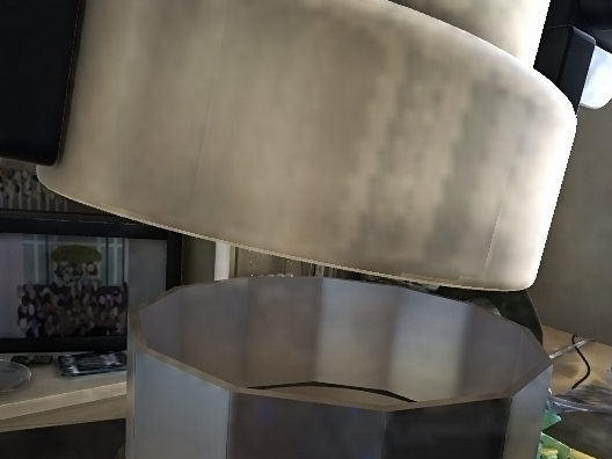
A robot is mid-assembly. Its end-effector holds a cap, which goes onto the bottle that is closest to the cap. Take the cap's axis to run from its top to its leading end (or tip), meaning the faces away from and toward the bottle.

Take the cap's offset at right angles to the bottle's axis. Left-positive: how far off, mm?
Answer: 7.8 mm
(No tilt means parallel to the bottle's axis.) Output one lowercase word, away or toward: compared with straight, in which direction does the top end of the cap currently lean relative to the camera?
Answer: away
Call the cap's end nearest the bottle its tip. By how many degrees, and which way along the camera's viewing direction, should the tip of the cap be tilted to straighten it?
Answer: 3° away from the camera
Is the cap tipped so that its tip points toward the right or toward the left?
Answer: Its tip points toward the left.
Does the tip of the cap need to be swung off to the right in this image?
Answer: Yes.
